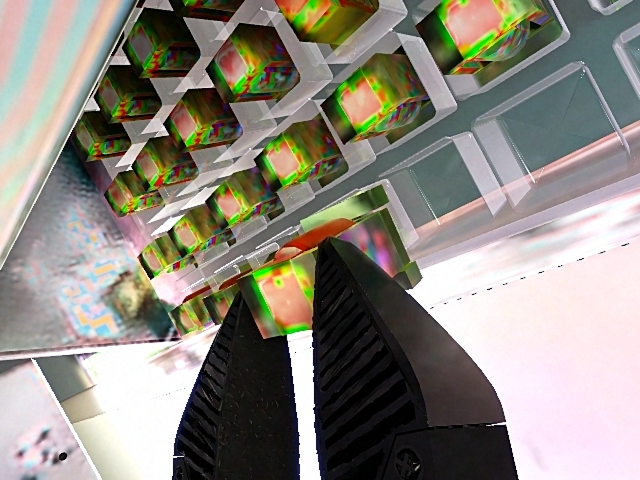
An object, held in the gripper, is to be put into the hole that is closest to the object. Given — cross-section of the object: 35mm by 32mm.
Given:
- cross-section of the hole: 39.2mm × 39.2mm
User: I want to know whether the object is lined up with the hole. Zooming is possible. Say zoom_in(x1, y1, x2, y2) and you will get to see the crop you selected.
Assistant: zoom_in(200, 60, 540, 400)
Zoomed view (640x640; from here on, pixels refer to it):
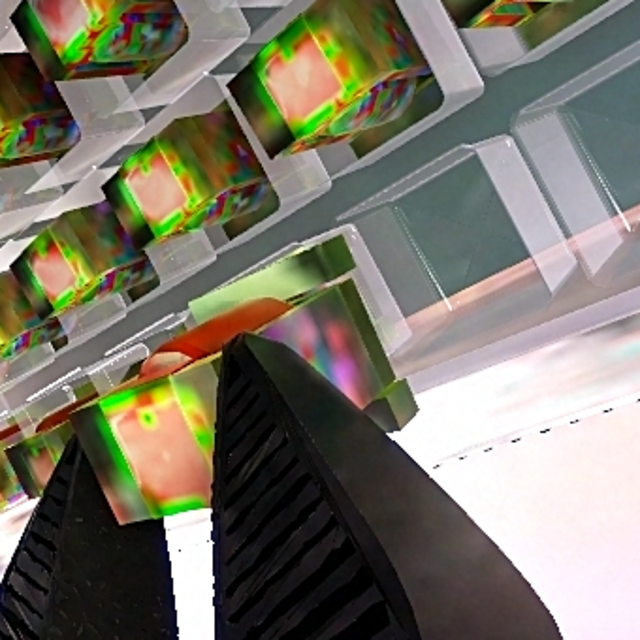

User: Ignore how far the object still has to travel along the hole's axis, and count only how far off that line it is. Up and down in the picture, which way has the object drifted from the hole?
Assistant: Down

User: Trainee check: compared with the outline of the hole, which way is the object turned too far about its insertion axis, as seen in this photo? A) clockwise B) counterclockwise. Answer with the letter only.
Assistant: A

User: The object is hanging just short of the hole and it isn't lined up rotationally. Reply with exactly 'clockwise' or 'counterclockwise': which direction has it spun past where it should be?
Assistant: clockwise

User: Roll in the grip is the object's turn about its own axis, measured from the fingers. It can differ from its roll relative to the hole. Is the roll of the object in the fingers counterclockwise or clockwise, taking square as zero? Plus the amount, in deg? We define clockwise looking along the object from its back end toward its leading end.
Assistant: Clockwise, 7°

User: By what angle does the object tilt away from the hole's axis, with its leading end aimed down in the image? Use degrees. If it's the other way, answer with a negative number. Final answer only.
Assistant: 0

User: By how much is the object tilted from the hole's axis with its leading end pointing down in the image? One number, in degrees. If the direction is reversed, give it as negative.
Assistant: 0

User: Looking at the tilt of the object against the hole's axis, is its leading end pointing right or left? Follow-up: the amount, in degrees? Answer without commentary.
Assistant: Left, 1°

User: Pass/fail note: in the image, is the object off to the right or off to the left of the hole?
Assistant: Off to the left

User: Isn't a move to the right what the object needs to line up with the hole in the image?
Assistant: Yes

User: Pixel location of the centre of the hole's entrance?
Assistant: (432, 262)

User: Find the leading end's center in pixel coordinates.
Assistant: (322, 339)

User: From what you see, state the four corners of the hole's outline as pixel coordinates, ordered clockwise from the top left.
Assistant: (324, 223), (469, 138), (557, 306), (401, 368)

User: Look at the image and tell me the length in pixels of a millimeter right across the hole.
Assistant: 4.3

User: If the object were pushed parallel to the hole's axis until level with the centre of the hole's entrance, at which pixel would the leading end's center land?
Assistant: (402, 285)
